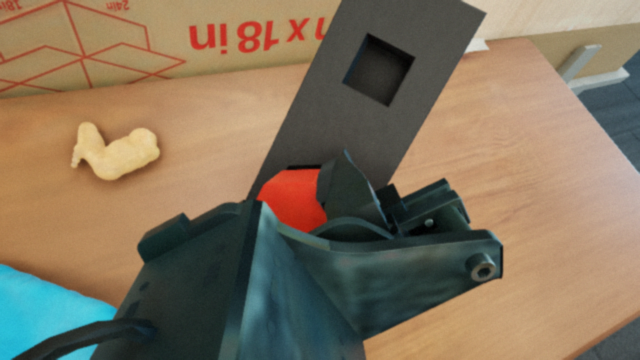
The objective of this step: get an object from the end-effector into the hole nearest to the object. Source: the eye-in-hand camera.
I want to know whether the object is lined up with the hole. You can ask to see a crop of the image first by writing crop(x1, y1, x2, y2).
crop(250, 120, 410, 280)
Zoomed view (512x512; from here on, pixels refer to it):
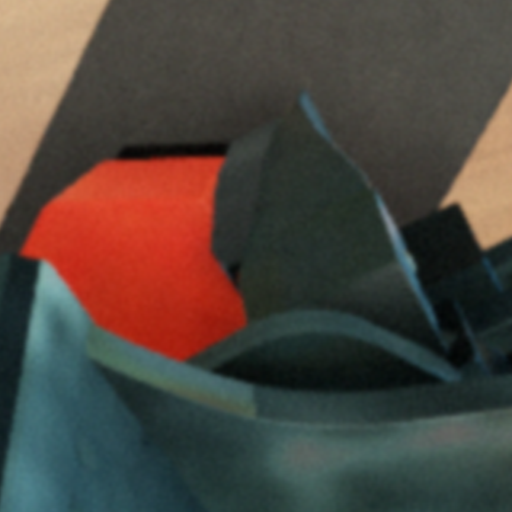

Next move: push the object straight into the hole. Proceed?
Not yet. Swing the object's rear end 3° left and 2° up in the image, pivoting on its leading end. Then slide it straight in.

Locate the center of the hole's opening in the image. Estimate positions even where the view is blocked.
[191, 251]

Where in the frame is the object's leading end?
[175, 270]

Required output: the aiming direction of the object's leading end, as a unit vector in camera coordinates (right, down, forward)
[0.11, -0.20, 0.97]

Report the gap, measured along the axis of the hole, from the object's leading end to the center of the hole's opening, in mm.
11 mm

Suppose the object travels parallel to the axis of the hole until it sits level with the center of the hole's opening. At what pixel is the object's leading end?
[192, 252]
